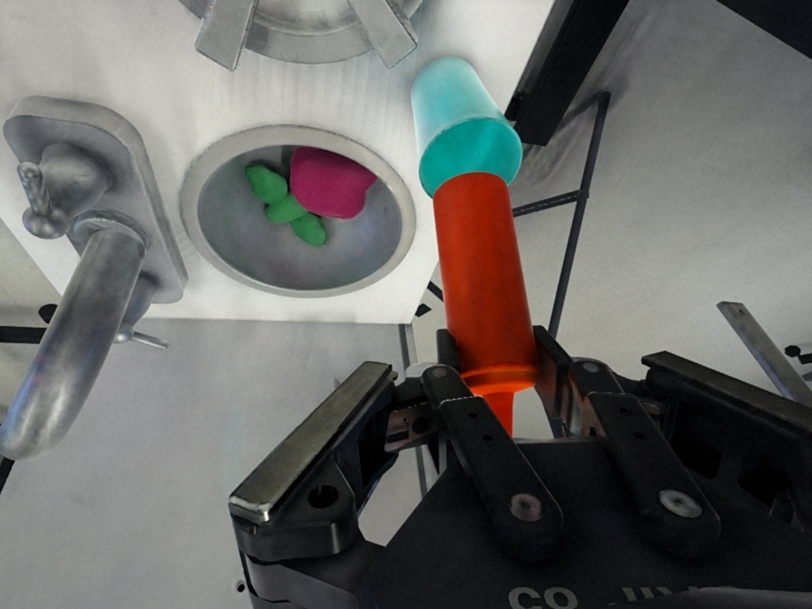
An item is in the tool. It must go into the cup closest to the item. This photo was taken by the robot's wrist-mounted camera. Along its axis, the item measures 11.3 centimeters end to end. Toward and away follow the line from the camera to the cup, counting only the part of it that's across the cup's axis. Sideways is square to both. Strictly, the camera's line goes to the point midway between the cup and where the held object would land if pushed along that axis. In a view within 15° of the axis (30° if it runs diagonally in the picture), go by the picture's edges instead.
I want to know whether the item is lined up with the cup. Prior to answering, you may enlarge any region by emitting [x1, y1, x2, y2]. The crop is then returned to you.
[290, 10, 780, 500]
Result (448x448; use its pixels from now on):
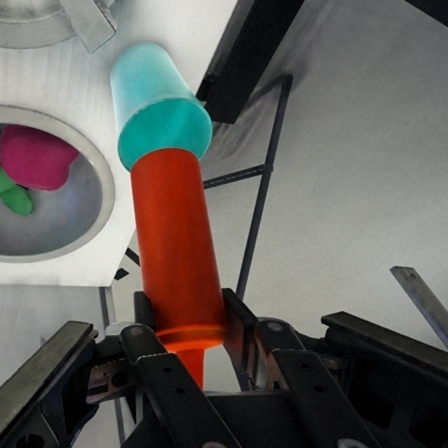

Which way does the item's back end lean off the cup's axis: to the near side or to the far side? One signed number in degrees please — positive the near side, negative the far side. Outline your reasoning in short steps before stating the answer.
Leading end at (164, 169)
50 mm back along its center line: (176, 257)
If it were straight, that would be at (188, 243)
The difference has a component of 12.6 px to the far side
At about 1.25 px/mm, that's 12.6 / 1.25 = 10.1 mm
Its back end leans asin(10.1 / 50) = 12° that way, so its leading end points to the near side
So: -12

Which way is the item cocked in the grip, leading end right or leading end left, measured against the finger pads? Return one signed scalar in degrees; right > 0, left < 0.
-2

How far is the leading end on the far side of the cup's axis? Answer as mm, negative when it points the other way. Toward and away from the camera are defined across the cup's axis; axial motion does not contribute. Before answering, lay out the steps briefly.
Leading end at (164, 169), cup at (164, 143)
Gap along the axis ≈ 6.8 mm
Pushed straight in, it lands at (161, 160)
Its miss has a component of 14.6 px to the far side
Scale that way ≈ 1.52 px/mm
Offset = 14.6 / 1.52 = 9.6 mm
So: 9.6
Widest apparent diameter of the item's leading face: 70 px
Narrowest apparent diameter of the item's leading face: 40 px
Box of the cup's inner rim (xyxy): [119, 100, 210, 179]
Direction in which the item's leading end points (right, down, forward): [-0.06, -0.93, 0.35]
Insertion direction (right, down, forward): [-0.12, -0.81, 0.57]
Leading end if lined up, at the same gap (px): (167, 151)
